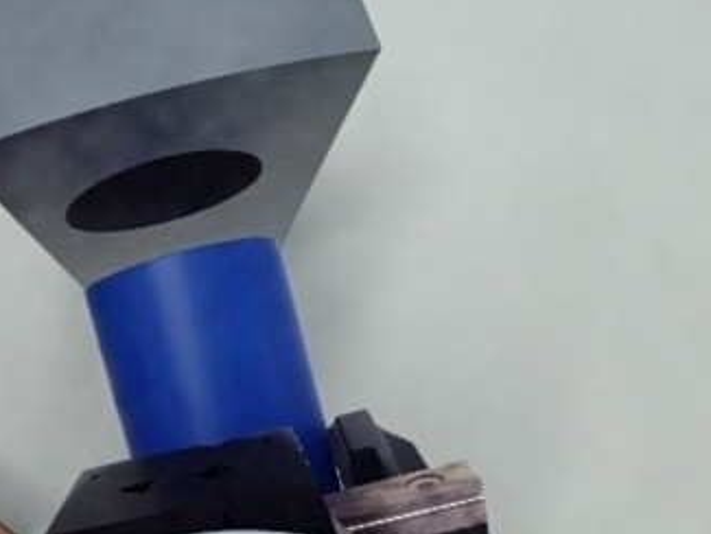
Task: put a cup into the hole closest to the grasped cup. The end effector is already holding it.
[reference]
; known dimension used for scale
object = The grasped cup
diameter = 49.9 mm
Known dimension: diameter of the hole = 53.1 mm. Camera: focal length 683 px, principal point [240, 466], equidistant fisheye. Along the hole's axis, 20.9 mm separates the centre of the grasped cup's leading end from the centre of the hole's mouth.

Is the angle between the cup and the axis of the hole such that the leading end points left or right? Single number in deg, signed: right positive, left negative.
1

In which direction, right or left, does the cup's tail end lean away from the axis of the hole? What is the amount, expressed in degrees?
1° left

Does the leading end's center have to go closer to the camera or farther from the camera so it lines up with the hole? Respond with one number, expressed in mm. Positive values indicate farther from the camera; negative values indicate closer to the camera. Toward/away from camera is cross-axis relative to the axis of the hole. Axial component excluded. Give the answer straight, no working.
4.6

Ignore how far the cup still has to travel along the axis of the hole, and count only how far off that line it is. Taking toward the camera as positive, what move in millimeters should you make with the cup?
-4.6 mm

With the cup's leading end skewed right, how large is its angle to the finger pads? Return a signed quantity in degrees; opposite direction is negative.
0

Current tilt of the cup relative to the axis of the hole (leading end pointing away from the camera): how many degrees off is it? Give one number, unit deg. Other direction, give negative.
-5

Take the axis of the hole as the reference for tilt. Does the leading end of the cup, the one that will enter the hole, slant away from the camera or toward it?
toward
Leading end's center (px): [181, 265]
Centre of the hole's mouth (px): [164, 194]
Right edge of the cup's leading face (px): [277, 241]
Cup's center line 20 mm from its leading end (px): [201, 342]
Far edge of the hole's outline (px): [171, 221]
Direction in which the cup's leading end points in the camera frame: [-0.25, -0.95, -0.18]
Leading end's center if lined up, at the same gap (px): [185, 268]
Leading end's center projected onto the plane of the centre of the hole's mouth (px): [160, 189]
